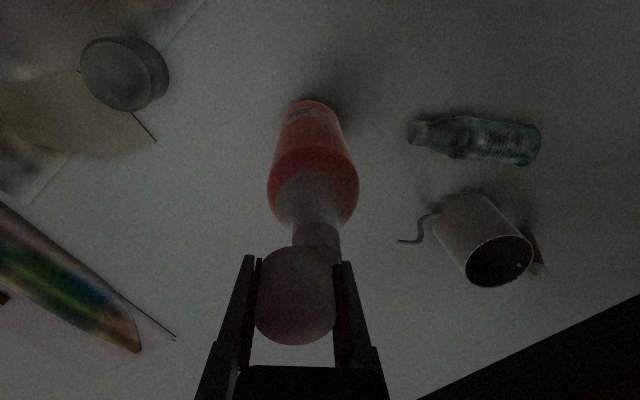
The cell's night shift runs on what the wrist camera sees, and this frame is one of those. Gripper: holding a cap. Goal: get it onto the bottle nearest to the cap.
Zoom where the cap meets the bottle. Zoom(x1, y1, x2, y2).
zoom(200, 210, 360, 370)
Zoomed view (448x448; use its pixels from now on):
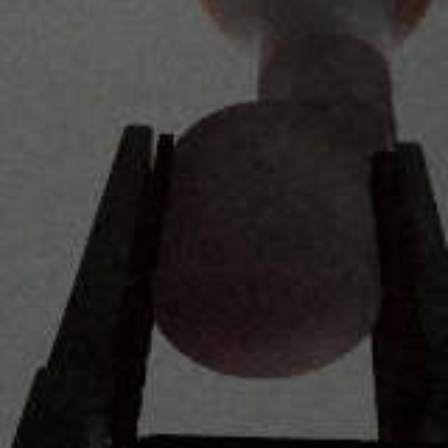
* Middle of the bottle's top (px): (329, 152)
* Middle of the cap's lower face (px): (270, 185)
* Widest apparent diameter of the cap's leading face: 212 px
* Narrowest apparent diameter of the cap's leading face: 159 px
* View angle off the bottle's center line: 41°
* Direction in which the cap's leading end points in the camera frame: [-0.05, -0.48, 0.87]
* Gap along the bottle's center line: 13.7 mm
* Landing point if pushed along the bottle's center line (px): (271, 126)
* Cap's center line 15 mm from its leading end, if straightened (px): (268, 263)
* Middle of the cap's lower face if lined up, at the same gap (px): (334, 212)
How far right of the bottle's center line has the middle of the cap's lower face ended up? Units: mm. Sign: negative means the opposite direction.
-9.6
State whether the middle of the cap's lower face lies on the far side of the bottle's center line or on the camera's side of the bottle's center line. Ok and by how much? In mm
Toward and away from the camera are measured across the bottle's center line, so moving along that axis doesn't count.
6.0 mm to the camera's side
